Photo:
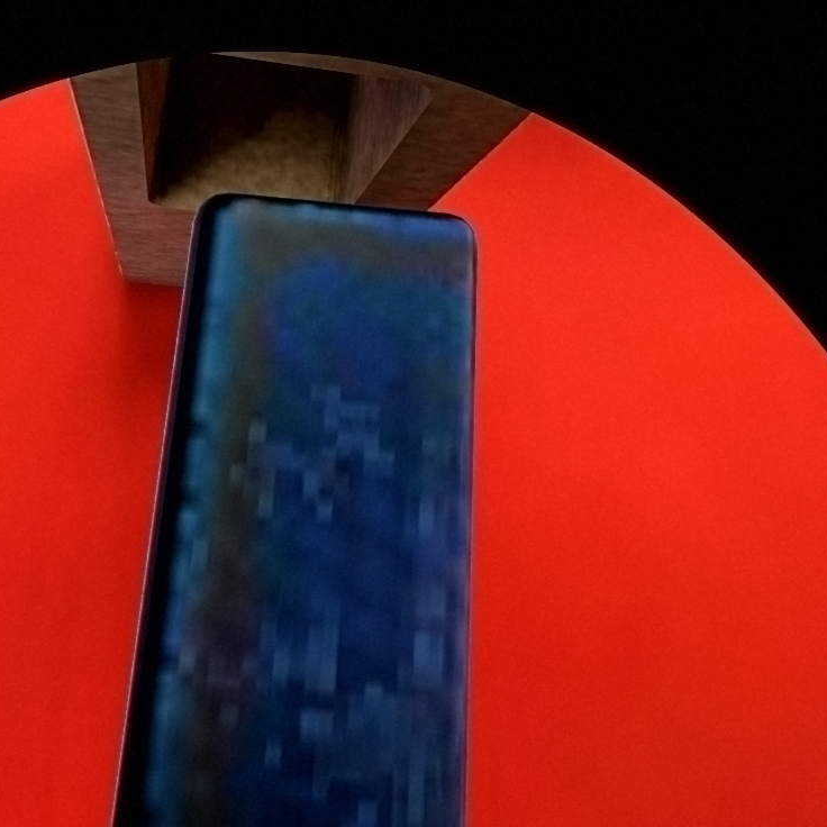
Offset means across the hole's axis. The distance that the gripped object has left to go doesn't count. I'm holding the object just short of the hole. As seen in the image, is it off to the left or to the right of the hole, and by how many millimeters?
To the right, 10.8 mm
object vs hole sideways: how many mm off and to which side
10.8 mm, right
